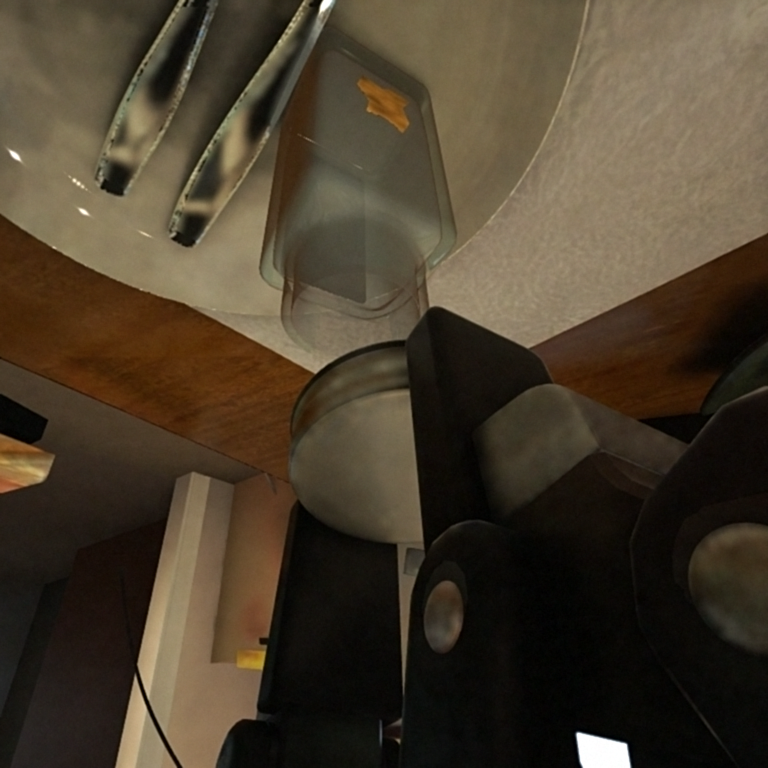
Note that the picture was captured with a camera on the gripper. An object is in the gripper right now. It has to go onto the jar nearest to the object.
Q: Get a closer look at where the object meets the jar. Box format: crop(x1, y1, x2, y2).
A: crop(270, 200, 720, 650)
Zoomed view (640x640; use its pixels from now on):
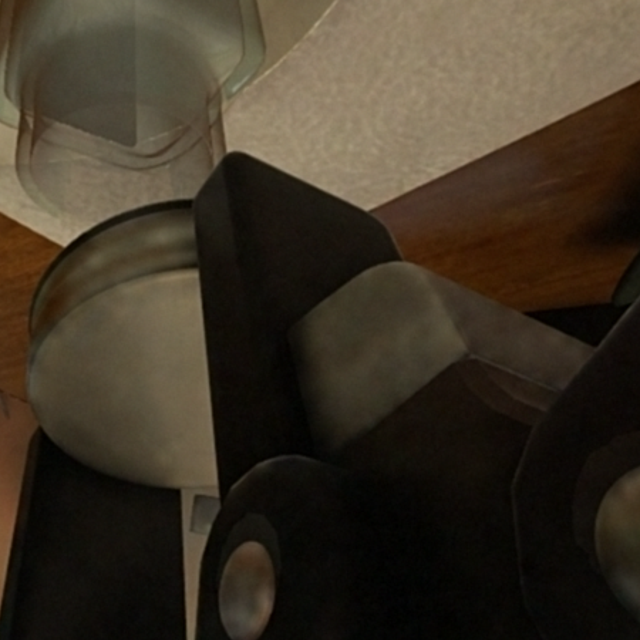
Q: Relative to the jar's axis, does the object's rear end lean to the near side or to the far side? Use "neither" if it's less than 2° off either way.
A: near side
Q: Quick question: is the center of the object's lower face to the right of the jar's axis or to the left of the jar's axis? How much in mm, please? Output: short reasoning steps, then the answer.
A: Leading end at (192, 330), jar at (122, 172)
Gap along the axis ≈ 35.9 mm
Pushed straight on, it lands at (178, 136)
Its miss has a component of 57.5 px right
Scale that way ≈ 5.83 px/mm
Offset = 57.5 / 5.83 = 9.9 mm
Answer: right, 9.9 mm
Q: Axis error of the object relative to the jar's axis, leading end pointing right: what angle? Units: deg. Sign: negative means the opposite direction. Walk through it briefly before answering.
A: Leading end at (192, 330)
10 mm back along its center line: (198, 388)
If it were straight, that would be at (197, 401)
The difference has a component of 0.3 px left
At about 7.97 px/mm, that's 0.3 / 7.97 = 0.0 mm
Its rear end leans asin(0.0 / 10) = 0° that way
Answer: 0
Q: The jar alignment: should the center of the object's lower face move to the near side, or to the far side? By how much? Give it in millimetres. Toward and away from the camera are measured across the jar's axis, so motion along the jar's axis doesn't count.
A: far side, 8.7 mm
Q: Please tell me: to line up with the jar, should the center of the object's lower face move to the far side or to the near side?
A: far side
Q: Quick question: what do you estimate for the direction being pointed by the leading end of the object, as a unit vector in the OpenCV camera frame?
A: [-0.03, -0.63, 0.78]
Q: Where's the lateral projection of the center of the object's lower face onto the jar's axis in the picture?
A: (123, 359)
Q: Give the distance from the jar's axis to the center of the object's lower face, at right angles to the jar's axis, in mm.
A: 13.1 mm
